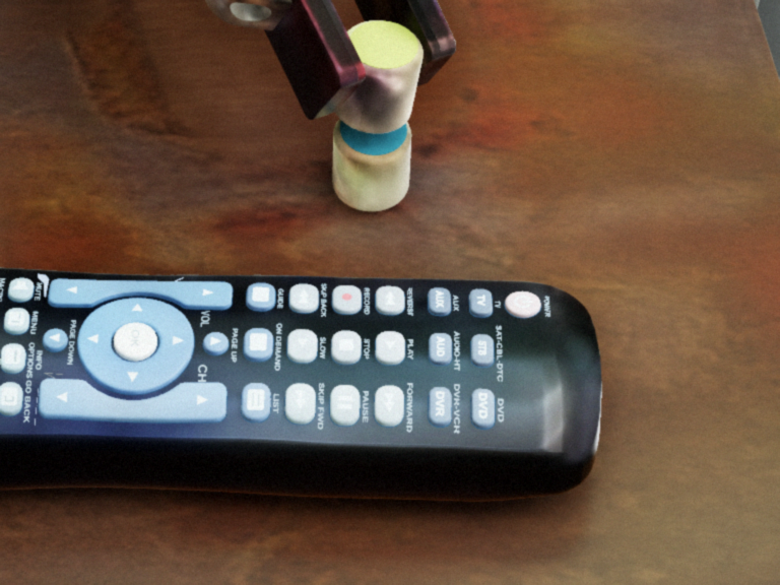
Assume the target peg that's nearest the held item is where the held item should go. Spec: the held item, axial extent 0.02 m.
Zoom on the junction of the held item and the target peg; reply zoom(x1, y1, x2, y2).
zoom(260, 0, 460, 200)
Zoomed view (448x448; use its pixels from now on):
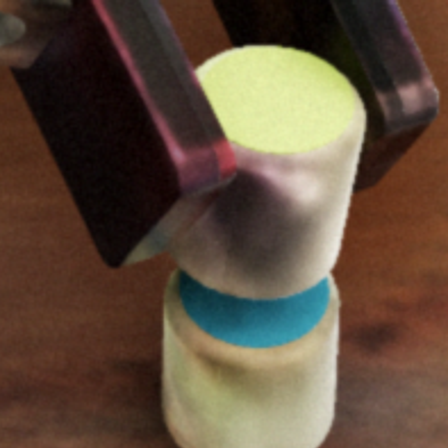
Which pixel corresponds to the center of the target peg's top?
(252, 295)
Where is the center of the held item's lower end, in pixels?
(248, 241)
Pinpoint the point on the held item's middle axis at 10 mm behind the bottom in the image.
(263, 169)
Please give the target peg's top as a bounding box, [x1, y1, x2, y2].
[164, 229, 339, 361]
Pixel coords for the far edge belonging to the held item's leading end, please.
(249, 181)
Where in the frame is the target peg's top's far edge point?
(254, 228)
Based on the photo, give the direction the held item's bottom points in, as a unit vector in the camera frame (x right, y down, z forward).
[-0.15, 0.69, 0.71]
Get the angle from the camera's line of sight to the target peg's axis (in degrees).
41
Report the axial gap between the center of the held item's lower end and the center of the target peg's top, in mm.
6.6
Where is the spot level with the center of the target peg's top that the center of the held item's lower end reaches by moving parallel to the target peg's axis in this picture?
(247, 283)
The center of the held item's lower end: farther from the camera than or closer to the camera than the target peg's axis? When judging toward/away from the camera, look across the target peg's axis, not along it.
Farther
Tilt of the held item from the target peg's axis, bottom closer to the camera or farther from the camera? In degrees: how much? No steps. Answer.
7° closer
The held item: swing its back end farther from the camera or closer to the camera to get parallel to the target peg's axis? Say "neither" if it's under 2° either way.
Closer
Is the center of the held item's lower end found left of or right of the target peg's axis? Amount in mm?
0.5 mm left
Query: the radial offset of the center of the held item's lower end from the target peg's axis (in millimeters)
1.7
